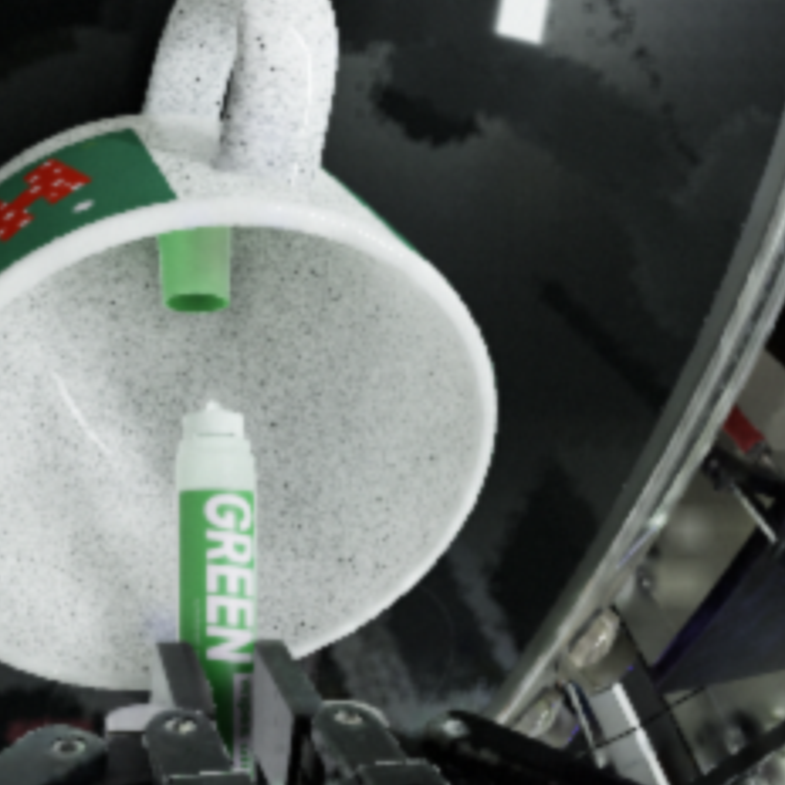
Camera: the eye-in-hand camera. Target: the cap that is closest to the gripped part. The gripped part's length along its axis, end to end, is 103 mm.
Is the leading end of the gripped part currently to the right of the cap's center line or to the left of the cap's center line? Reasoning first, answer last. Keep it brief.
Leading end at (212, 401), cap at (195, 303)
Gap along the axis ≈ 24.9 mm
Pushed straight in, it lands at (211, 297)
Its miss has a component of 15.4 px to the right
Scale that way ≈ 4.27 px/mm
Offset = 15.4 / 4.27 = 3.6 mm
Answer: right
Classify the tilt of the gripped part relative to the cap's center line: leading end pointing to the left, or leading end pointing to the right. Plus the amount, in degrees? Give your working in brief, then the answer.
Leading end at (212, 401)
50 mm back along its center line: (216, 624)
If it were straight, that would be at (210, 624)
The difference has a component of 5.5 px to the right
At about 4.49 px/mm, that's 5.5 / 4.49 = 1.2 mm
Its rear end leans asin(1.2 / 50) = 1° that way, so its leading end points to the left
Answer: 1° left
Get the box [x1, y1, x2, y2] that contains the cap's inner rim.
[165, 293, 226, 312]
